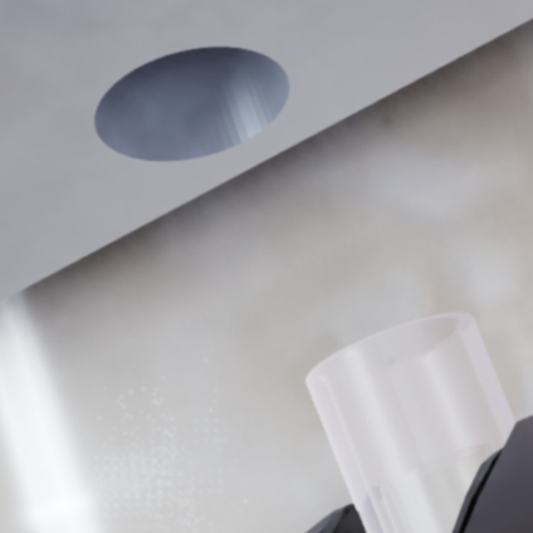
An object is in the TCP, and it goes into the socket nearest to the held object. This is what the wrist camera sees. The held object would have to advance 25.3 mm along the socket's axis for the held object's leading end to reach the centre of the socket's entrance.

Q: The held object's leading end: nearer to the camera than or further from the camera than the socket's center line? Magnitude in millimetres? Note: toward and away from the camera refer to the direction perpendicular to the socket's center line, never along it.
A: 3.1 mm further

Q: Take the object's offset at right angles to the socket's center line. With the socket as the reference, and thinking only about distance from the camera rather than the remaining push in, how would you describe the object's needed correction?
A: Closer to the camera

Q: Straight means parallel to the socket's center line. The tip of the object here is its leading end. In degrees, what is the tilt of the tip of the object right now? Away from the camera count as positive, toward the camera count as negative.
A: -4°
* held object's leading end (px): (390, 349)
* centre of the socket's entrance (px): (195, 108)
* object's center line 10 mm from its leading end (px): (433, 458)
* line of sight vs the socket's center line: 58°
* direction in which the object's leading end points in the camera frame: [-0.37, -0.91, 0.16]
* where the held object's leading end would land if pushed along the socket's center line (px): (297, 96)
